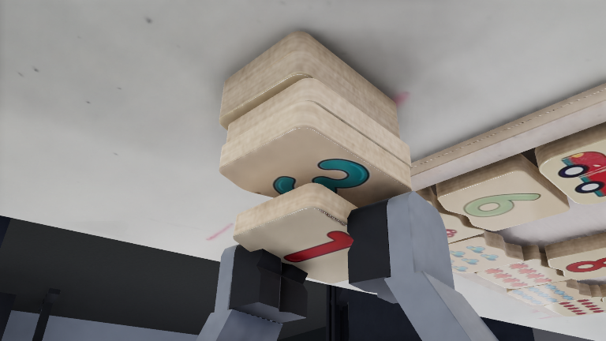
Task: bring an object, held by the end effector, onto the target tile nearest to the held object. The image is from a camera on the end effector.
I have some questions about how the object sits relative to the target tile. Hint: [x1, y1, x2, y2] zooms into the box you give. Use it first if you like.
[160, 10, 490, 340]
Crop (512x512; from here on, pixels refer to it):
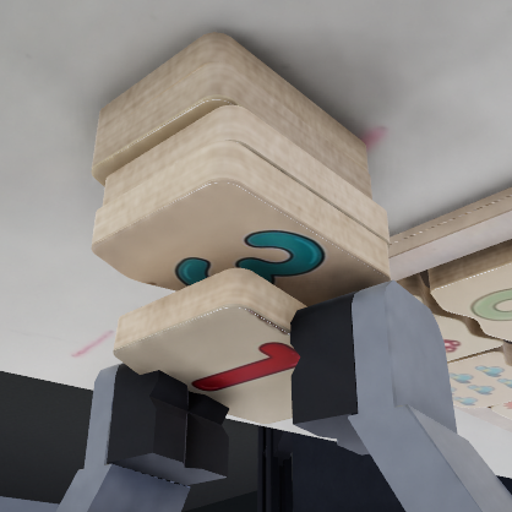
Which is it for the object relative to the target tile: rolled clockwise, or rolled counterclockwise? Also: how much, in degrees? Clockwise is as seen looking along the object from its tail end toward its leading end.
clockwise, 1°
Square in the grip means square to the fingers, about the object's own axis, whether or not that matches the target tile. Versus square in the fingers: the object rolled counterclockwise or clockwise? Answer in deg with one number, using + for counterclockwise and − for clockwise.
+5
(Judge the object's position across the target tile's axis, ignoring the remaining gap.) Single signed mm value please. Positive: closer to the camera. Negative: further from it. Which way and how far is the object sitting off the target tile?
-16.9
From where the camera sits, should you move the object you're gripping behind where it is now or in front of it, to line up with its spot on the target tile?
In front
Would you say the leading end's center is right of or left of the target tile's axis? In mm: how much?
right, 1.4 mm
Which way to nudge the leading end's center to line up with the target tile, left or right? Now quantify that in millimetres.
left, 1.4 mm
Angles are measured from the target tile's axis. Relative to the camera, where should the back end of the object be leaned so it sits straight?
Away from the camera
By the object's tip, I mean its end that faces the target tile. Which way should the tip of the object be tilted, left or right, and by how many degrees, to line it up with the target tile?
Left, 2 degrees
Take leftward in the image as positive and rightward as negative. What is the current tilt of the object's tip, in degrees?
-2°
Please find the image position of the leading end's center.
[249, 340]
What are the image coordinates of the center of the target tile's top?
[240, 269]
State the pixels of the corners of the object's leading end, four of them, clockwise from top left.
[104, 322], [240, 262], [389, 358], [256, 396]
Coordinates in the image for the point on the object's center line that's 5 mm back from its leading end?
[247, 370]
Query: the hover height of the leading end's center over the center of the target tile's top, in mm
3.6 mm
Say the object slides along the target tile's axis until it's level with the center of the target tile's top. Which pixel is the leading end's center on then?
[249, 319]
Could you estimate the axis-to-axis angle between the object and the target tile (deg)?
4°
